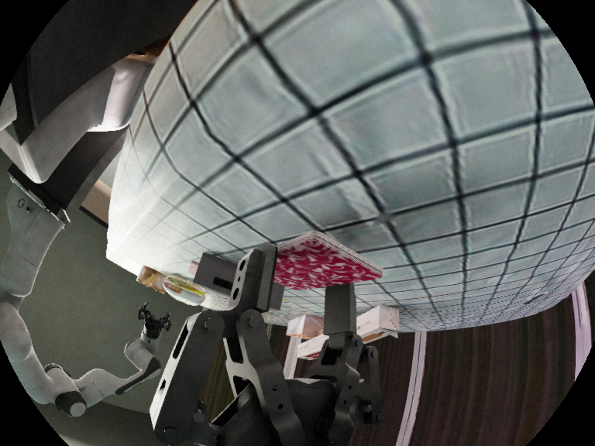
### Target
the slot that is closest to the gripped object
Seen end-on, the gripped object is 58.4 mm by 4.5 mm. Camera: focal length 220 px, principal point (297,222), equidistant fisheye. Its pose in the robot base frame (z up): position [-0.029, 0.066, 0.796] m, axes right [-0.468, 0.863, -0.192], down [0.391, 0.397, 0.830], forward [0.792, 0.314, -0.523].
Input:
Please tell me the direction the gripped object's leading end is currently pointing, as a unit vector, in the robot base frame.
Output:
[0.99, -0.17, -0.03]
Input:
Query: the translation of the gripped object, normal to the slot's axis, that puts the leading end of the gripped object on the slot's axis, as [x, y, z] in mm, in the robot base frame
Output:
[0.0, -3.6, -0.5]
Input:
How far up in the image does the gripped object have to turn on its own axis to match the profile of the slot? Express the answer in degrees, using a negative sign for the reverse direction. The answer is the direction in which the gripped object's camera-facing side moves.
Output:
0
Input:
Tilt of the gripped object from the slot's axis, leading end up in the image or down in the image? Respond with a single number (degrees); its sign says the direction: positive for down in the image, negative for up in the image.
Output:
-8
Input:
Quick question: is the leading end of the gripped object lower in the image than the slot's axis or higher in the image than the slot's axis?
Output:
lower
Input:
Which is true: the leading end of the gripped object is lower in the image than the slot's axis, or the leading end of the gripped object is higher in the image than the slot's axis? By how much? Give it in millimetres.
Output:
2.8 mm lower
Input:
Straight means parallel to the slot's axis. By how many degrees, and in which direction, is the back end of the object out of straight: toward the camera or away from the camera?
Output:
6°, away from the camera
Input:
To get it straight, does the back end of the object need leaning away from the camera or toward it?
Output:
Toward the camera
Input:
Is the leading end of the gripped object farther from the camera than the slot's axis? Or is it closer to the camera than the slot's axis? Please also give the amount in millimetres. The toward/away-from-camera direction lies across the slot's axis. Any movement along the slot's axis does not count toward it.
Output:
2.2 mm farther
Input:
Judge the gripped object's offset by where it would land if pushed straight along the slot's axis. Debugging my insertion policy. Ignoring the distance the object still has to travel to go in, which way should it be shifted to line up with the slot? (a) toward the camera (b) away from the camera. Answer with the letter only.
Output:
a
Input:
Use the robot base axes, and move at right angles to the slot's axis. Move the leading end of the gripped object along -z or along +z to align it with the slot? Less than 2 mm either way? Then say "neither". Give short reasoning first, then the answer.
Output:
Move down in the image ≈ -2.8 mm, along [0.00, 0.71, 0.70]
Move farther from the camera ≈ -2.2 mm, along [0.00, 0.70, -0.71]
z: -2.8 × 0.7 + -2.2 × -0.71 = -0.4 mm
Answer: neither
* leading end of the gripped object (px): (268,276)
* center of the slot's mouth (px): (239,288)
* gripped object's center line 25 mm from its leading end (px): (285,273)
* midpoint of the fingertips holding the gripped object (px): (305,272)
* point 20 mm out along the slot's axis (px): (243,286)
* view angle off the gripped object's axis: 30 degrees
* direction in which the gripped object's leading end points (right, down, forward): [-0.60, 0.30, 0.74]
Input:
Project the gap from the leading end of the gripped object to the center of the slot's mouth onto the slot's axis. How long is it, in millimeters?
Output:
Hard to tell at this size: roughly 69 to 97 mm. A closer look would settle it.
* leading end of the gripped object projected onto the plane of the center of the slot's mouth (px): (241,290)
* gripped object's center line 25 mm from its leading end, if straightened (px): (281,270)
